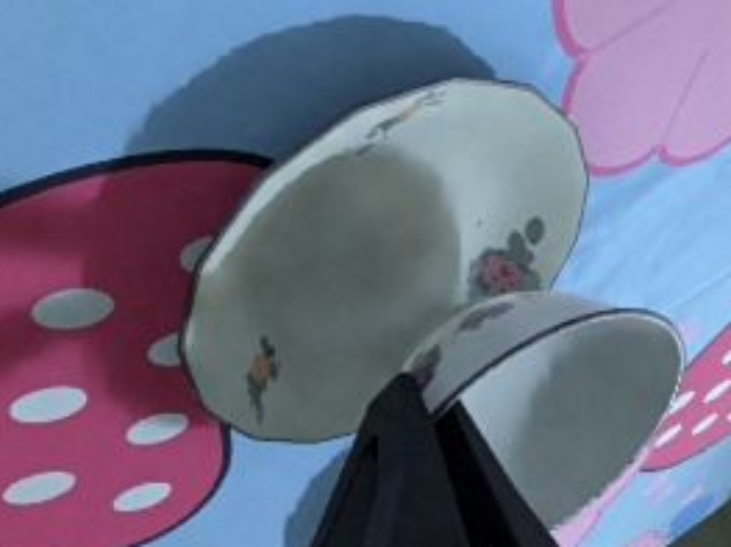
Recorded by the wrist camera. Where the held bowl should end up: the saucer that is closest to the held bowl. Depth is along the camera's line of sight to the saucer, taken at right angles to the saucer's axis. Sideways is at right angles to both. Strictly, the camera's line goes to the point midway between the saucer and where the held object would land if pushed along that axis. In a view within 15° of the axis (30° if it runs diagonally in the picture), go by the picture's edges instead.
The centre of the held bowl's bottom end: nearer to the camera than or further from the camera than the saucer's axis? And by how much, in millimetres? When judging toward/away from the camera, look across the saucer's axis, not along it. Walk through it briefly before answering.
Leading end at x=462, y=352, saucer at x=410, y=286
Gap along the axis ≈ 6.3 mm
Pushed straight in, it lands at x=450, y=337
Its miss has a component of 64.0 px further from the camera
Scale that way ≈ 2.03 px/mm
Offset = 64.0 / 2.03 = 31.5 mm
Answer: further, 31.5 mm

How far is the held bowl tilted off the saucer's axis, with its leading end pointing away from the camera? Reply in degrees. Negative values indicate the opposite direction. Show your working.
Leading end at x=462, y=352
30 mm back along its center line: x=523, y=434
If it were straight, that would be at x=527, y=436
The difference has a component of 4.0 px nearer to the camera
At about 1.51 px/mm, that's 4.0 / 1.51 = 2.6 mm
Its tail end leans asin(2.6 / 30) = 5° that way, so its leading end points further from the camera
Answer: 5

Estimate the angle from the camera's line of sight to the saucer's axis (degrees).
54 degrees

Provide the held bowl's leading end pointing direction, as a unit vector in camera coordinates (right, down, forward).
[-0.44, -0.53, 0.73]
